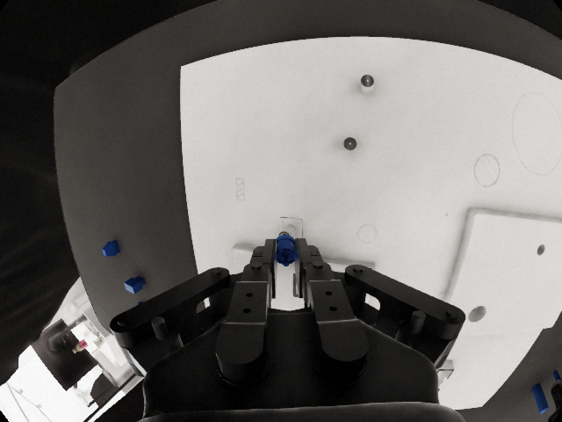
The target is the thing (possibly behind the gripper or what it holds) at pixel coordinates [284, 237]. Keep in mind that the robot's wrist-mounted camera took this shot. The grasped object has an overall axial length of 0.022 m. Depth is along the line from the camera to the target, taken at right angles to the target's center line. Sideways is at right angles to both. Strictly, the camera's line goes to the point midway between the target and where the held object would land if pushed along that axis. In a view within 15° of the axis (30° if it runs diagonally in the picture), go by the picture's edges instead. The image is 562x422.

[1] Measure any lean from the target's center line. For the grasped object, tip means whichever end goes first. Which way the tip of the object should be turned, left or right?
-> It should be turned to the right.

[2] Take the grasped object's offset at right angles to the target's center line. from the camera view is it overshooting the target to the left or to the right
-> to the right

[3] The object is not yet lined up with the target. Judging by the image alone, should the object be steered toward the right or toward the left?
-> Toward the left
